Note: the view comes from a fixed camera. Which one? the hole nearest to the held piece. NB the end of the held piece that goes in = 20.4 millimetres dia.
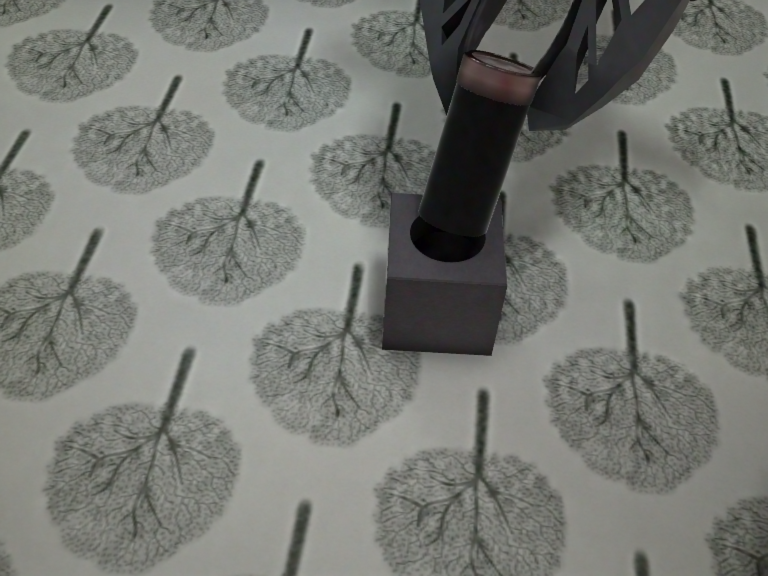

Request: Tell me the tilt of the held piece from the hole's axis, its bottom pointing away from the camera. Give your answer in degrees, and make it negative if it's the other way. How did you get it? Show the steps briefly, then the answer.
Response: If it were straight, the held piece would be seen about 46° from end-on
It's seen about 70° from end-on
Its back end leans 70 - 46 = 24° away from the camera, so its bottom points towards the camera
So: -24
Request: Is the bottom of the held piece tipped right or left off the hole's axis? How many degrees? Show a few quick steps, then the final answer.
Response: Bottom at (452,220)
30 mm back along its center line: (484,120)
If it were straight, that would be at (464,137)
The difference has a component of 17.8 px right
At about 3.8 px/mm, that's 17.8 / 3.8 = 4.7 mm
Its back end leans asin(4.7 / 30) = 9° that way, so its bottom points left
So: Left, 9°
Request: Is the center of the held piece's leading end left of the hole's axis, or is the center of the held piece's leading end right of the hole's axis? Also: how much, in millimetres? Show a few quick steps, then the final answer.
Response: Bottom at (452,220), hole at (447,234)
Gap along the axis ≈ 6.0 mm
Pushed straight in, it lands at (450,235)
Its miss has a component of 2.9 px right
Scale that way ≈ 3.46 px/mm
Offset = 2.9 / 3.46 = 0.8 mm
So: Right, 0.8 mm
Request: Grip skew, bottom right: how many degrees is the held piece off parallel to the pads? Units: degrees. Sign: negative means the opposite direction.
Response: 0
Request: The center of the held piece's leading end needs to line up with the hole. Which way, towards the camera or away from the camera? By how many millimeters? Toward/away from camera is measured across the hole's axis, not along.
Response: Away, 0.1 mm
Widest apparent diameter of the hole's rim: 76 px
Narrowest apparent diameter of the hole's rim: 54 px
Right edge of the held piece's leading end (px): (487,230)
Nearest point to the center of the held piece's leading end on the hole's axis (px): (449,219)
